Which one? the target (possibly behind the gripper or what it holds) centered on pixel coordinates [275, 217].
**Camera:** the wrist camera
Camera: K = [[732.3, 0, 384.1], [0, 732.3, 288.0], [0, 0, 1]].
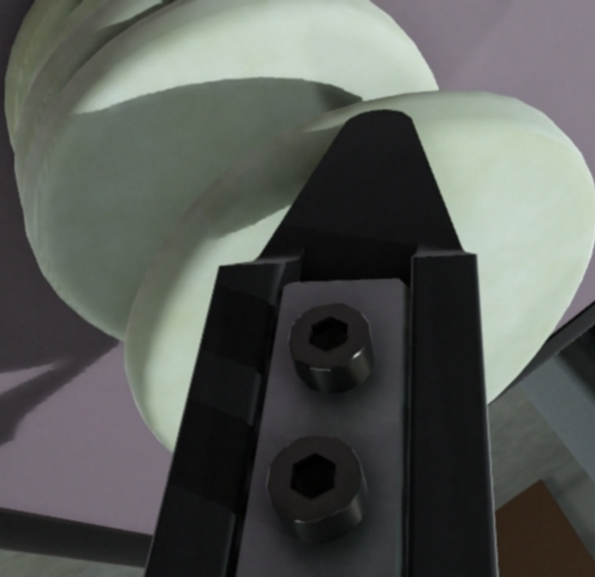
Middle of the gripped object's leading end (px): [371, 298]
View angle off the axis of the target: 42°
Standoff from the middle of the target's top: 0.022 m
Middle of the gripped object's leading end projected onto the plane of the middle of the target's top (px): [322, 213]
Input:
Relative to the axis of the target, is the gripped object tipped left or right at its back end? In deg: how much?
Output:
Right, 1°
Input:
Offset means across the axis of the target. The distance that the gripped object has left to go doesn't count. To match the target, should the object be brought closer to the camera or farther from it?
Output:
Closer
